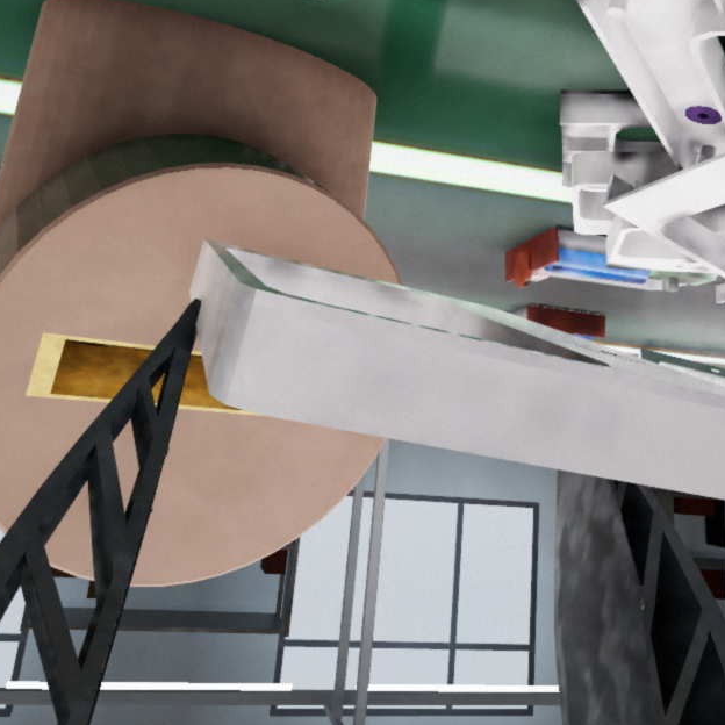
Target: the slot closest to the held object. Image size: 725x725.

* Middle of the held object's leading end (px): (348, 299)
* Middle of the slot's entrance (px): (210, 382)
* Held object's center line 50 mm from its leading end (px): (415, 337)
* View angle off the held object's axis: 14°
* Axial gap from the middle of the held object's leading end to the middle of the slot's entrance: 22.9 mm
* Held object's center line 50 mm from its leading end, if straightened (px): (461, 406)
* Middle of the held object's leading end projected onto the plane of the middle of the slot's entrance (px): (313, 266)
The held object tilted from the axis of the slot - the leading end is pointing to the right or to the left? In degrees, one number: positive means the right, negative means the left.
8
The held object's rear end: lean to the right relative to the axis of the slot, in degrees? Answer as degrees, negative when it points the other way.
-8
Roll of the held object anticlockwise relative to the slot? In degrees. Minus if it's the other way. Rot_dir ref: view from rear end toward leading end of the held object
-1
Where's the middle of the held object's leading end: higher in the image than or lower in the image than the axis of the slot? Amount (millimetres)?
Higher, 23.6 mm
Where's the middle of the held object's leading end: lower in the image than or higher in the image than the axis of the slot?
Higher
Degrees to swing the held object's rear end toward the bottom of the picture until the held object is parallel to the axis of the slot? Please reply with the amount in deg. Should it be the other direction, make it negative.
14
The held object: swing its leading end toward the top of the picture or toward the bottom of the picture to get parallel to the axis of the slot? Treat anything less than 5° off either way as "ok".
Up
